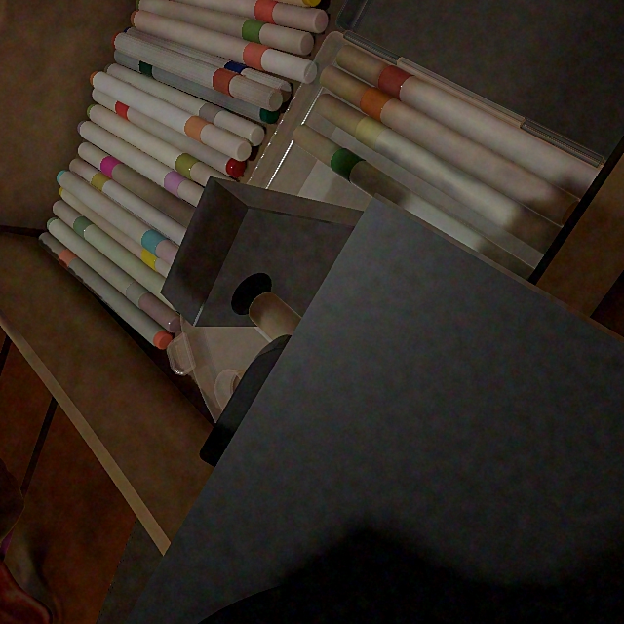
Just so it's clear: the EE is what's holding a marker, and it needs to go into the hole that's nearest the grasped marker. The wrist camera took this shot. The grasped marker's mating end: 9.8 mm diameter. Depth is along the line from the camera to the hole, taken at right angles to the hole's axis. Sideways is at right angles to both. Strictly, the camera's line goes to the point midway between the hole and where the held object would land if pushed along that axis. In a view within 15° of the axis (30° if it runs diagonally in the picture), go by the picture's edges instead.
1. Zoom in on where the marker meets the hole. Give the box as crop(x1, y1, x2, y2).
crop(180, 250, 310, 380)
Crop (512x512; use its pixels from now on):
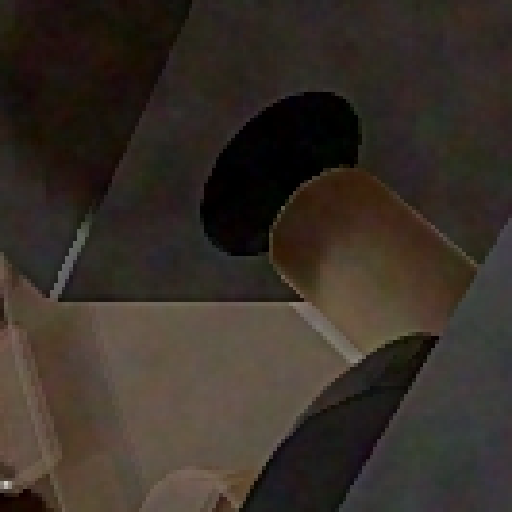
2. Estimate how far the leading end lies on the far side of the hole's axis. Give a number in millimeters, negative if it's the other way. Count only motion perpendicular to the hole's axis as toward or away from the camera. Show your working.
Leading end at (319,219), hole at (282,174)
Gap along the axis ≈ 12.5 mm
Pushed straight in, it lands at (217,127)
Its miss has a component of 79.9 px to the near side
Scale that way ≈ 8.2 px/mm
Offset = 79.9 / 8.2 = 9.7 mm
=> -9.7
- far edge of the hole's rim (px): (325,213)
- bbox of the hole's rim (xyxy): [201, 90, 360, 256]
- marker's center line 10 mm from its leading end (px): (404,295)
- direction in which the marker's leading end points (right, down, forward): [-0.63, -0.54, 0.56]
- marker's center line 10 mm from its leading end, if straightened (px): (406,297)
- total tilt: 2°
